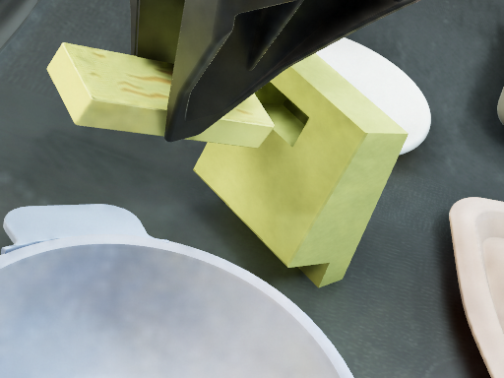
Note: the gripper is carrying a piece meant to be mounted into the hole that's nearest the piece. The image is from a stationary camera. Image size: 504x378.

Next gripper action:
Tilt the piece's back end 5 deg down in the image and 5 deg closer to the camera, pivoting on its leading end. Twist it 10 deg counterclockwise, as seen from its back end. Shift the piece 1.0 mm up in the image and 1.5 mm closer to the camera. Then guide it straight in.

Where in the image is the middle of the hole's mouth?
(276, 110)

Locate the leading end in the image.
(251, 112)

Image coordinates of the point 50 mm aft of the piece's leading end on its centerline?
(136, 93)

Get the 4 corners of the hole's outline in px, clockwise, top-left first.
(261, 73), (309, 117), (292, 147), (245, 103)

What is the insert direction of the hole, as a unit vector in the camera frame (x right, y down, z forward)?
[0.66, -0.03, 0.75]

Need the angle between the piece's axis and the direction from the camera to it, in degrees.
47 deg

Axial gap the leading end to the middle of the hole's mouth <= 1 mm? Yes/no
No

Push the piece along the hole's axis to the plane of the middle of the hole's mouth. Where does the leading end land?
(273, 112)

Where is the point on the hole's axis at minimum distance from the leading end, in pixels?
(254, 109)

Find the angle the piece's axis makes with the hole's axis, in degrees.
7 deg
